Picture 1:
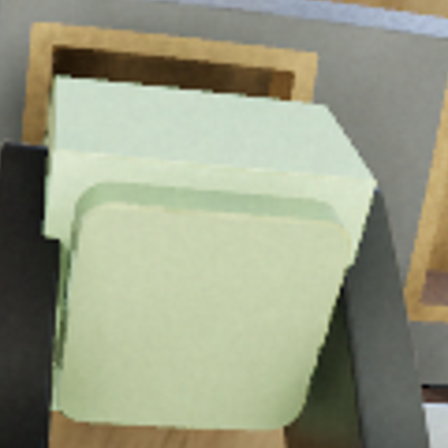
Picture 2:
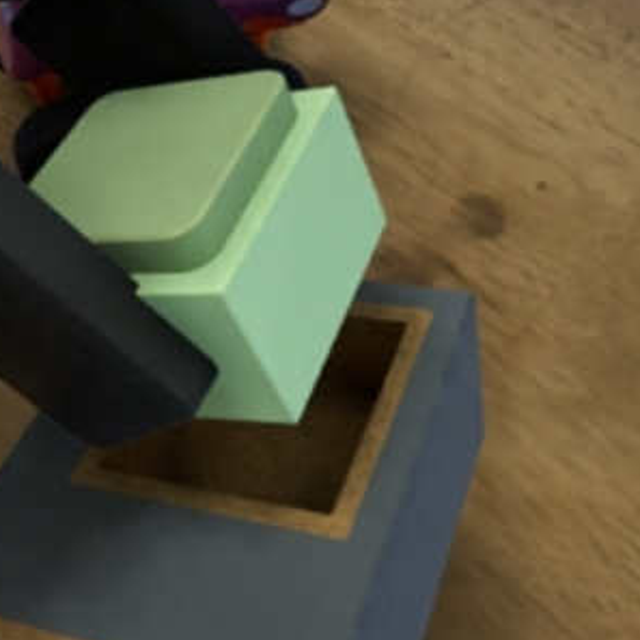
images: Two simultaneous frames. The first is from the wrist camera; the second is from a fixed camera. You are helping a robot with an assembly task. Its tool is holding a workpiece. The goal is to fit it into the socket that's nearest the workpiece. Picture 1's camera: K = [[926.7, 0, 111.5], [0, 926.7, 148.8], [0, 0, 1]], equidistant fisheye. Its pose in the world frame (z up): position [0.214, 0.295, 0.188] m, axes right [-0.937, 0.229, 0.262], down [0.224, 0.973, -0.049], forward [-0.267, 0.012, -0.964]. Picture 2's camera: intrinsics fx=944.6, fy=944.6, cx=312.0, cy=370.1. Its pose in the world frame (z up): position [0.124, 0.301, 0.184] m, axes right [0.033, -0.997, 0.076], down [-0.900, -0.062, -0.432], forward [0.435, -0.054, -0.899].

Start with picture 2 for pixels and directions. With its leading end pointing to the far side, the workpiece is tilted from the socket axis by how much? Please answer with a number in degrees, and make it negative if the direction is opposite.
-3

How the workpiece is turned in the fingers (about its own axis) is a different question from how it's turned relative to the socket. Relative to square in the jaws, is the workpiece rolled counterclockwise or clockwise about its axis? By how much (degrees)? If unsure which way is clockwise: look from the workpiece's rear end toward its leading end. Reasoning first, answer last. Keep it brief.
Across its leading end, its midline runs from (128, 313) to (346, 314)
Square in the fingers, that would run from (129, 311) to (345, 316)
So it's rolled about 1° counterclockwise
Final answer: 1° counterclockwise

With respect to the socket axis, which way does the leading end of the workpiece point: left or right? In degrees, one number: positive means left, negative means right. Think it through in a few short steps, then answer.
Leading end at (230, 313)
20 mm back along its center line: (154, 183)
If it were straight, that would be at (185, 177)
The difference has a component of 31.5 px left
At about 9.46 px/mm, that's 31.5 / 9.46 = 3.3 mm
Its rear end leans asin(3.3 / 20) = 9° that way, so its leading end points right
Final answer: -9
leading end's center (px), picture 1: (172, 211)
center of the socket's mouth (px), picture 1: (160, 174)
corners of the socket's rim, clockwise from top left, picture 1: (52, 44), (295, 71), (258, 293), (30, 273)
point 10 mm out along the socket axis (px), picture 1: (166, 198)
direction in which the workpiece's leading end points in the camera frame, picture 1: [-0.06, -0.43, 0.90]
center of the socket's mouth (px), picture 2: (257, 392)
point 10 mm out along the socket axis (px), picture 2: (240, 339)
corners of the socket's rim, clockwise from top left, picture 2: (200, 297), (408, 322), (330, 516), (96, 468)
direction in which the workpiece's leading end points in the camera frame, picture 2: [0.35, 0.65, 0.67]
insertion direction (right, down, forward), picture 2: [0.18, 0.68, 0.71]
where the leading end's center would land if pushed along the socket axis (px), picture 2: (256, 394)
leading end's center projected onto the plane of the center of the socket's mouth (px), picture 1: (162, 175)
